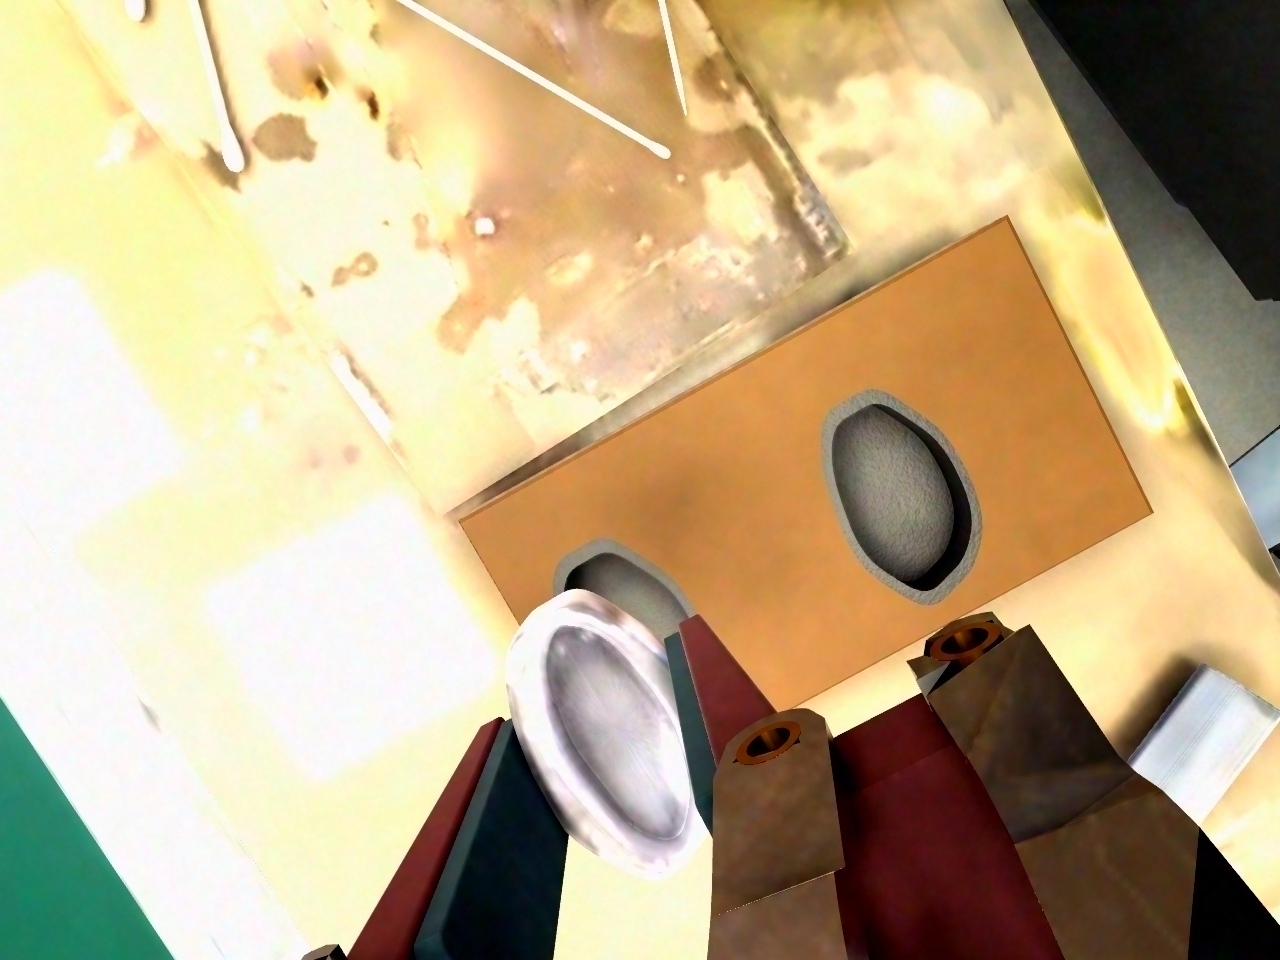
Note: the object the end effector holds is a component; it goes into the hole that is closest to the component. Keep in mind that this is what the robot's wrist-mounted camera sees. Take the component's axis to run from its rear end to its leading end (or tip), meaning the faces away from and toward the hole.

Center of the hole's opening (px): (635, 643)
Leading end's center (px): (617, 712)
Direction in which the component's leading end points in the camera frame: [-0.02, -0.06, 1.00]
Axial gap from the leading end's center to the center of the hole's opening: 59.2 mm
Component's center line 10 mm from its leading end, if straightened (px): (617, 735)
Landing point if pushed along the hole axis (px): (619, 621)
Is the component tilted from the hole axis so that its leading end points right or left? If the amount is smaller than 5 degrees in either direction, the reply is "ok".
ok
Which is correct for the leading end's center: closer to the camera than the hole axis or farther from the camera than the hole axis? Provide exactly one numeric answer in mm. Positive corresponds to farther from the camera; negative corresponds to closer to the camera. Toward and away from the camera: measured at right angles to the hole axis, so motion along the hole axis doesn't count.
-5.6
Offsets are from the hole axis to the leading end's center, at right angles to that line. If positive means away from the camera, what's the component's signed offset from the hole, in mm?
-5.6 mm
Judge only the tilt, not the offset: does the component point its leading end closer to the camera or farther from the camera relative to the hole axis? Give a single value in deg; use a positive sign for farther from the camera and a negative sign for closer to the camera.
2
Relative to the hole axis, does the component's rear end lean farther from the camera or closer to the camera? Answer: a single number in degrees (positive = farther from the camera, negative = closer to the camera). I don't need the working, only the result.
-2
